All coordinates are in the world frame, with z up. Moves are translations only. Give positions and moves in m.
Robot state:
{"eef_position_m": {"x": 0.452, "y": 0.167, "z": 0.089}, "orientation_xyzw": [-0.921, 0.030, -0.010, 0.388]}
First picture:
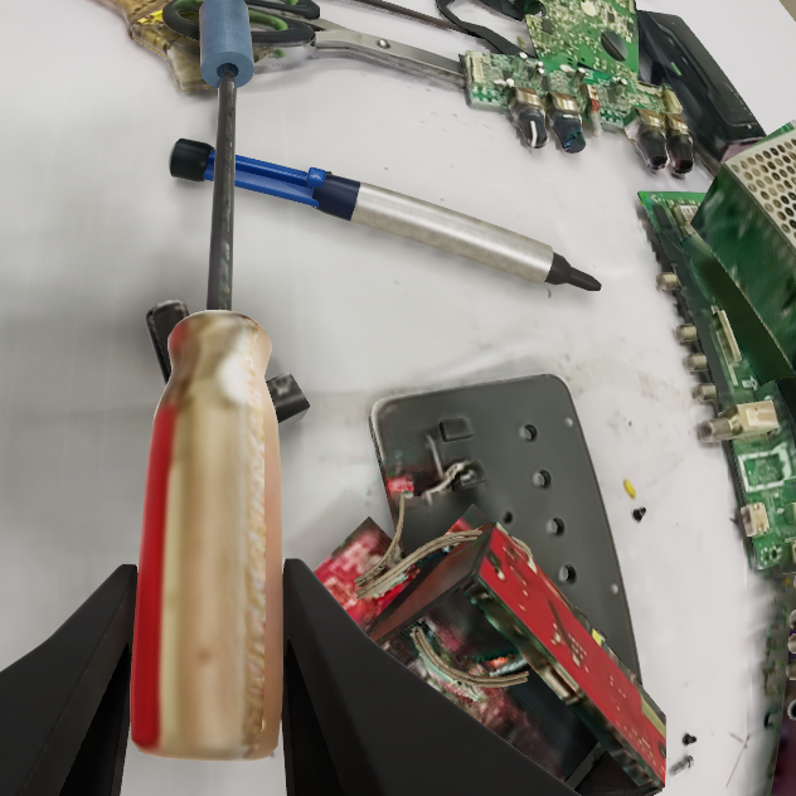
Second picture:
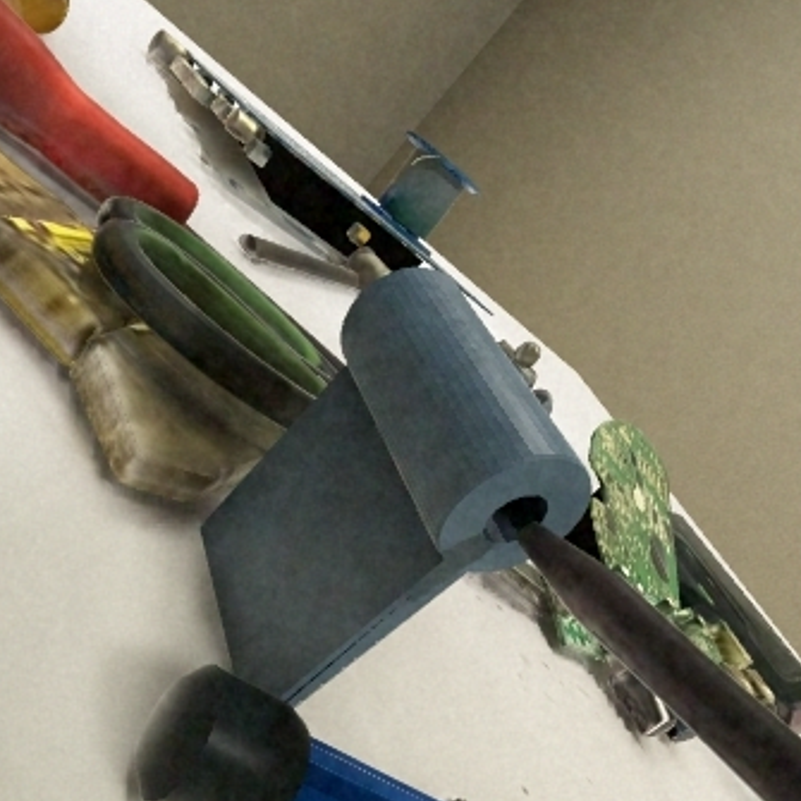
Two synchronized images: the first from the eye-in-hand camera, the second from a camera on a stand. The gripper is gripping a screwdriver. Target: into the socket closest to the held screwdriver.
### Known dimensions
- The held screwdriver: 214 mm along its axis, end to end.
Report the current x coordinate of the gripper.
0.452 m
